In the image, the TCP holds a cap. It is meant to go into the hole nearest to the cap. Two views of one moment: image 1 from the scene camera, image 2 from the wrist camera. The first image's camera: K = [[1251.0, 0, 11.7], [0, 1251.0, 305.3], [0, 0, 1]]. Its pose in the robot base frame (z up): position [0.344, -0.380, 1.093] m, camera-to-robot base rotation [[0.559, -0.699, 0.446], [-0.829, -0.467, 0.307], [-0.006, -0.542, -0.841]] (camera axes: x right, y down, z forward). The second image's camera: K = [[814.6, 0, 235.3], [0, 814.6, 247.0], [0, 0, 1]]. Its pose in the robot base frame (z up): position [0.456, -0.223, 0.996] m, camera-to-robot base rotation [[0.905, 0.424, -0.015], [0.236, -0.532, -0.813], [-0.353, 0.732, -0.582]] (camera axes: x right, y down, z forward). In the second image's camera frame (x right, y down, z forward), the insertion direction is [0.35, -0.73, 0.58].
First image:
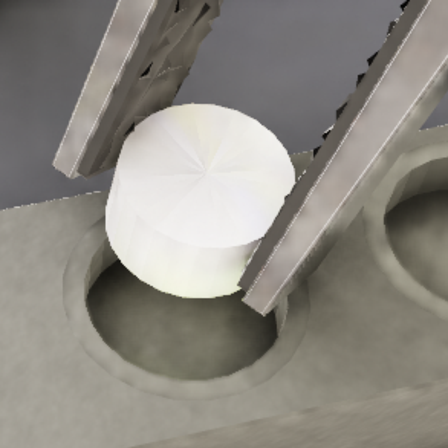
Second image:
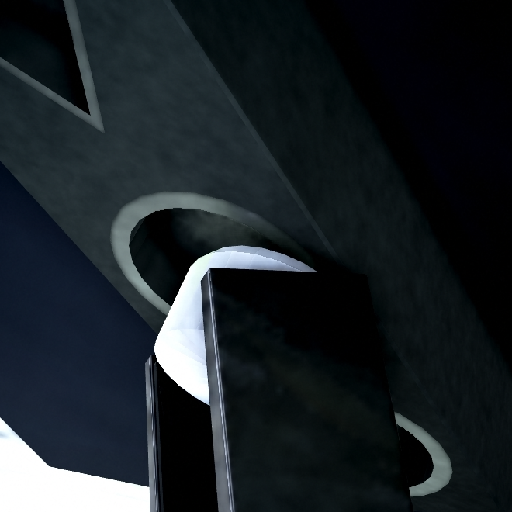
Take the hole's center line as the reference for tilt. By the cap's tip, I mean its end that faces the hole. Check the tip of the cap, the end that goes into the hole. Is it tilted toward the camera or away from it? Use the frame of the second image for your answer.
Toward the camera
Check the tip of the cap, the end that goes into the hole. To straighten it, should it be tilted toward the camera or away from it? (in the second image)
Away from it
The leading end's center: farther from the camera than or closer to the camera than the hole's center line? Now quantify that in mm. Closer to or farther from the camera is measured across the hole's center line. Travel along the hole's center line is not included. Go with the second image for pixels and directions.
closer, 4.9 mm
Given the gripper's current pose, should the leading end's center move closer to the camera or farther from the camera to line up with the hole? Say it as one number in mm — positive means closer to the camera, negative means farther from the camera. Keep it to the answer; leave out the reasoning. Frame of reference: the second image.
-4.9
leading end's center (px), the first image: [189, 231]
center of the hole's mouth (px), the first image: [185, 292]
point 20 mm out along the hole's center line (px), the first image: [200, 219]
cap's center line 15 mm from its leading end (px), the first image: [205, 178]
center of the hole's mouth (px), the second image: [218, 277]
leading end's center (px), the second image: [274, 297]
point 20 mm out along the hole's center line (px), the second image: [171, 374]
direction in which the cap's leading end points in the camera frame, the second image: [0.37, -0.76, 0.53]
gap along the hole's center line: 2.0 mm
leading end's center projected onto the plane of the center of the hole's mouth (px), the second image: [278, 287]
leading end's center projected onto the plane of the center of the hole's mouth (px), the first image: [187, 238]
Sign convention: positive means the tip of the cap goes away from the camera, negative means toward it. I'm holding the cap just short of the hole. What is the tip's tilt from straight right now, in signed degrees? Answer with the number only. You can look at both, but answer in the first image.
1.6
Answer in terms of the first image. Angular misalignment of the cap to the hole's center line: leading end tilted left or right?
left
